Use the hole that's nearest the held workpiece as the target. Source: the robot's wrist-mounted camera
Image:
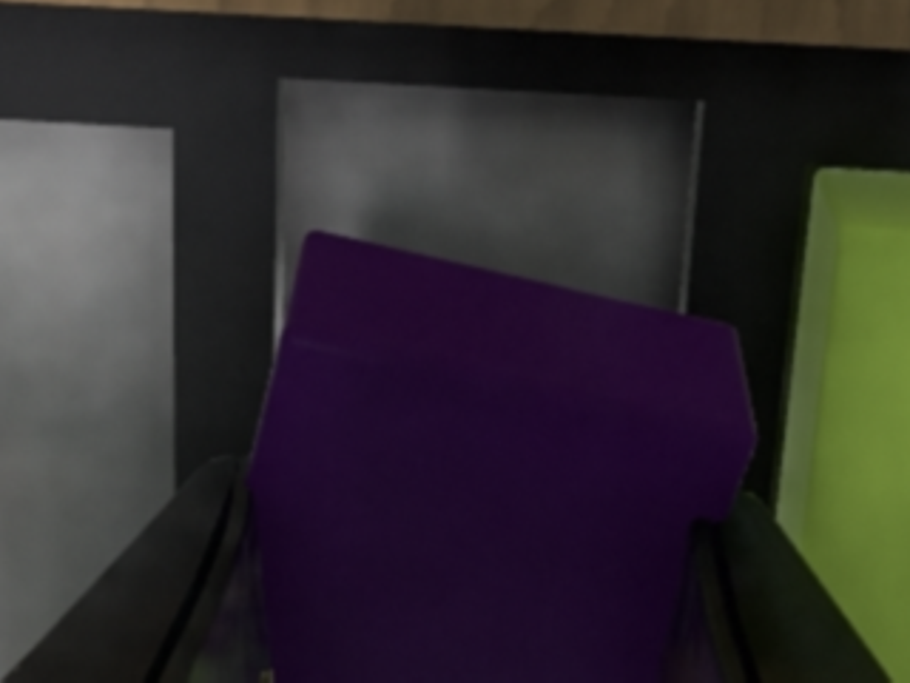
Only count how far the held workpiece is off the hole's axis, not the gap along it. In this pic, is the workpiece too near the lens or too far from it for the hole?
Too far

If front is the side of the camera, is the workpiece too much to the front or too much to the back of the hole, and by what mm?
Too much to the back, 5 mm.

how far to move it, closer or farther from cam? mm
closer, 5 mm

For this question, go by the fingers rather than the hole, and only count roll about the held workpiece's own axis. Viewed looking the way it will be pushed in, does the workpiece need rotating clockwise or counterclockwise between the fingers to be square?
counterclockwise

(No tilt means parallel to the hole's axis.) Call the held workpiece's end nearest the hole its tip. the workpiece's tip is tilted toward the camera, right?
yes

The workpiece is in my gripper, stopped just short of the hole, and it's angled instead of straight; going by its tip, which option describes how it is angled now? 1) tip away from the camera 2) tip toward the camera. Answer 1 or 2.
2

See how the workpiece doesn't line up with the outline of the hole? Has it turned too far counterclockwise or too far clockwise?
clockwise

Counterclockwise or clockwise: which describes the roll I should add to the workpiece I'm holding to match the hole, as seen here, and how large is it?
Counterclockwise, 12°.

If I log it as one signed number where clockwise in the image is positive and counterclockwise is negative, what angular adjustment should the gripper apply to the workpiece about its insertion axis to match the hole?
-12°
